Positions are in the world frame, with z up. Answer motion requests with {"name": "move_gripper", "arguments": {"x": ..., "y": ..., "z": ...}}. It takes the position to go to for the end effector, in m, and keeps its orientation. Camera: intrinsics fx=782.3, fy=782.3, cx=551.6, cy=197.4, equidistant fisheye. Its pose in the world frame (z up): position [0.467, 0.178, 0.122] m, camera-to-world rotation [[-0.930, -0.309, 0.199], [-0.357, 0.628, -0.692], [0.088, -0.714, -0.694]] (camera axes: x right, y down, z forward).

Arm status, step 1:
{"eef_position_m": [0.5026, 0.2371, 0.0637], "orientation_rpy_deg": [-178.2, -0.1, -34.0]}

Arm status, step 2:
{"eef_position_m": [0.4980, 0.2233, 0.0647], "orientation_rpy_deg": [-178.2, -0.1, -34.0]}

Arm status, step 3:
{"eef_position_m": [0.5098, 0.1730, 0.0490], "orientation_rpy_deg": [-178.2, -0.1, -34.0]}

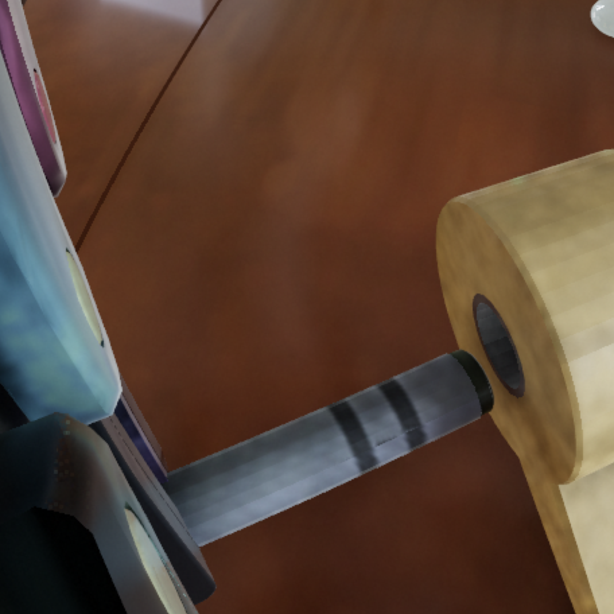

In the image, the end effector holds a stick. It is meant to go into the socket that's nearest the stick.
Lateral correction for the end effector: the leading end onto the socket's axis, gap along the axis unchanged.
{"name": "move_gripper", "arguments": {"x": 0.5109, "y": 0.1721, "z": 0.0515}}
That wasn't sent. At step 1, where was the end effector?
[0.5026, 0.2371, 0.0637]
